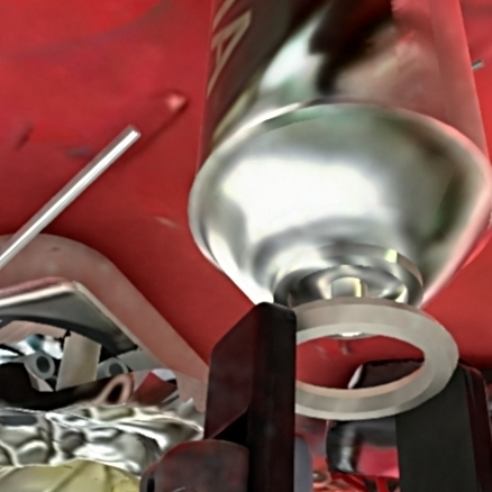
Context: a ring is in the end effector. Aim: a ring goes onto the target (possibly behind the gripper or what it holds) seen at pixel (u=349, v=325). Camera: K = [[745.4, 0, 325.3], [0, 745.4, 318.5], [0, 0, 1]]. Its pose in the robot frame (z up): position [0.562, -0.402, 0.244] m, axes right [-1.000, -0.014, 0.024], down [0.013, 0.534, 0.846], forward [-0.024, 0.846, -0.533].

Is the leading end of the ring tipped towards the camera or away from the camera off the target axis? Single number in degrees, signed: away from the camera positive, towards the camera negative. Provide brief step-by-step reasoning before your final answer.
Leading end at x=351, y=351
10 mm back along its center line: x=352, y=397
If it were straight, that would be at x=353, y=397
The difference has a component of 0.4 px towards the camera
At about 2.33 px/mm, that's 0.4 / 2.33 = 0.2 mm
Its back end leans asin(0.2 / 10) = 1° that way, so its leading end points away from the camera
Answer: +1
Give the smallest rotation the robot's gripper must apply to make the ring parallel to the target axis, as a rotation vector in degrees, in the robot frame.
[-1, -1, 0]
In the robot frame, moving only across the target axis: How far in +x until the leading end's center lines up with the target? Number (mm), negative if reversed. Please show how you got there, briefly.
Move right ≈ -0.1 mm, along [-1.00, -0.07, 0.00]
Move away from the camera ≈ -3.9 mm, along [-0.07, 1.00, 0.00]
x: -0.1 × -1.0 + -3.9 × -0.07 = 0.4 mm
Answer: +0.4
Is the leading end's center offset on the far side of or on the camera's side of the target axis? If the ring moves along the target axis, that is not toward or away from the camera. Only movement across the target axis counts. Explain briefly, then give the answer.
Leading end at x=351, y=351, target at x=349, y=325
Gap along the axis ≈ 3.8 mm
Pushed straight on, it lands at x=350, y=335
Its miss has a component of 10.2 px away from the camera
Scale that way ≈ 2.63 px/mm
Offset = 10.2 / 2.63 = 3.9 mm
Answer: Far side
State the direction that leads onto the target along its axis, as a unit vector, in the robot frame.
[0.00, 0.00, -1.00]
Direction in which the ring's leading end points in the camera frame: [-0.01, -0.84, 0.55]
